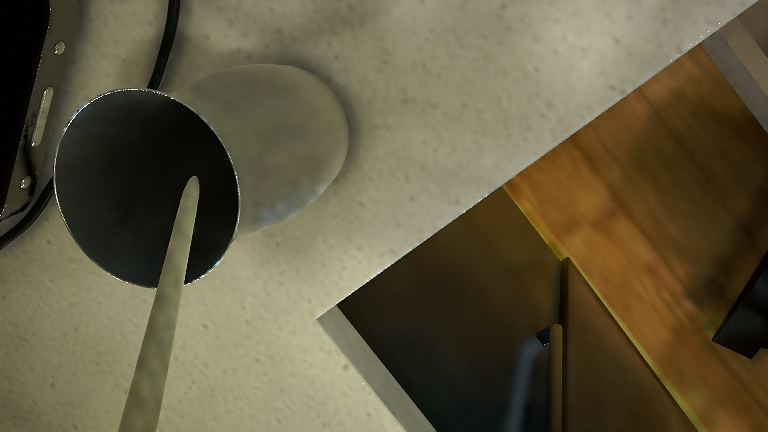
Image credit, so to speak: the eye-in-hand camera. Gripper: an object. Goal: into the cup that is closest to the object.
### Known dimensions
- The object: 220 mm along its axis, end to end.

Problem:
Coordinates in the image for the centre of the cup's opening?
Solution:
[144, 191]
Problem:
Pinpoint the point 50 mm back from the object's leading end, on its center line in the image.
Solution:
[181, 234]
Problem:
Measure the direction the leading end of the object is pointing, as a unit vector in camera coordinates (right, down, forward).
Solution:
[-0.16, -0.37, 0.92]
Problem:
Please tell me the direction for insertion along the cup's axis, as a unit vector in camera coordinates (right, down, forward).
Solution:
[0.23, -0.25, 0.94]
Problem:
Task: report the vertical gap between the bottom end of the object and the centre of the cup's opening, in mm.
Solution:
22 mm
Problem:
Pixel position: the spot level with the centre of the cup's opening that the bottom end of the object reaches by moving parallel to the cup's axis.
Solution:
[221, 166]
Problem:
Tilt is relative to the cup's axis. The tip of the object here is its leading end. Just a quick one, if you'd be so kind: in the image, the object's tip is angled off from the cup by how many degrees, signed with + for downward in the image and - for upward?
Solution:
-15°
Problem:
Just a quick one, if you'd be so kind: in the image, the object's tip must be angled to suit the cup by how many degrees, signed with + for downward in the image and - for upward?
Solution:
+15°
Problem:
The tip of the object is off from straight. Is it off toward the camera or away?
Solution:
away
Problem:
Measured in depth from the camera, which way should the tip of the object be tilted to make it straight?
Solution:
Toward the camera
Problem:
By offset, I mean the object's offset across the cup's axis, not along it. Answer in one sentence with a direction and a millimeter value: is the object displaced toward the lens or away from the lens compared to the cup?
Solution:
It is displaced 35 mm toward the lens.
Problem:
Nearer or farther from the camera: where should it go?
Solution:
farther
